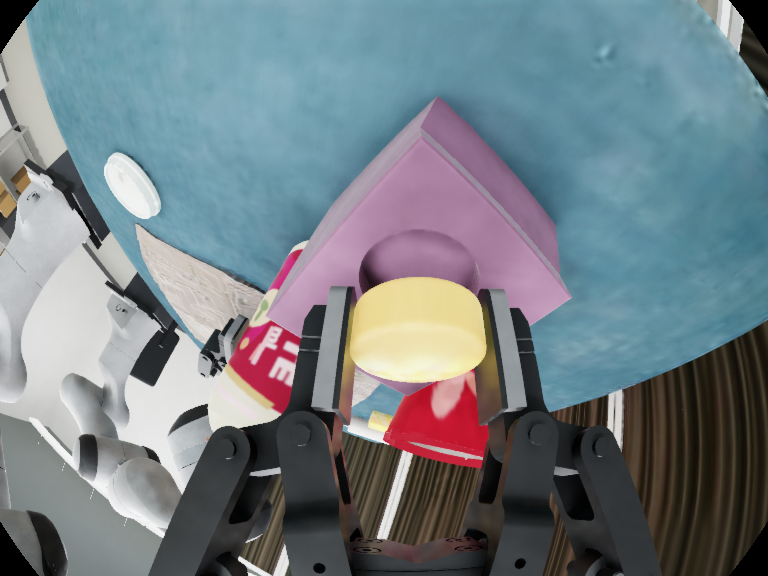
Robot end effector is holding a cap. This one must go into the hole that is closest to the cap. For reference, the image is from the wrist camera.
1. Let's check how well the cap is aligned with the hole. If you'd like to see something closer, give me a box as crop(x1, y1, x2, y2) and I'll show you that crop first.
crop(300, 140, 550, 390)
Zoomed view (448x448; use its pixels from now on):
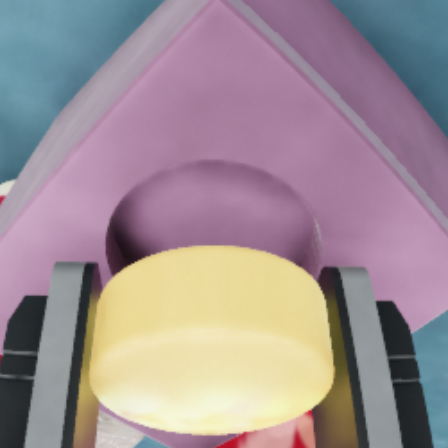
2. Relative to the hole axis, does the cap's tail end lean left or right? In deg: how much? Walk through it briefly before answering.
Leading end at [213, 307]
10 mm back along its center line: [214, 360]
If it were straight, that would be at [213, 351]
The difference has a component of 1.2 px right
At about 6.26 px/mm, that's 1.2 / 6.26 = 0.2 mm
Its tail end leans asin(0.2 / 10) = 1° that way, so its leading end points left
=> Right, 1 deg
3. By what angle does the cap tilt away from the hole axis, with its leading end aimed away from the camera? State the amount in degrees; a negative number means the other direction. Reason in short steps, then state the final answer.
Leading end at [213, 307]
10 mm back along its center line: [214, 360]
If it were straight, that would be at [213, 351]
The difference has a component of 10.3 px away from the camera
At about 4.15 px/mm, that's 10.3 / 4.15 = 2.5 mm
Its tail end leans asin(2.5 / 10) = 14° that way, so its leading end points toward the camera
=> -14
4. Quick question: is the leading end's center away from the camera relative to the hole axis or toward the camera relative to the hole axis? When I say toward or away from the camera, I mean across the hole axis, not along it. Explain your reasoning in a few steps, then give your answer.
Leading end at [213, 307], hole at [213, 255]
Gap along the axis ≈ 19.5 mm
Pushed straight in, it lands at [212, 239]
Its miss has a component of 16.0 px toward the camera
Scale that way ≈ 3.98 px/mm
Offset = 16.0 / 3.98 = 4.0 mm
=> Toward
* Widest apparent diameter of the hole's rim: 217 px
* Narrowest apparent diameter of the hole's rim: 171 px
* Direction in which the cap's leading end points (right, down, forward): [0.04, -0.80, 0.59]
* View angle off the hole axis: 38 deg
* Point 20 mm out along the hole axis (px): [214, 326]
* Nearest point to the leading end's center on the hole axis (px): [214, 324]
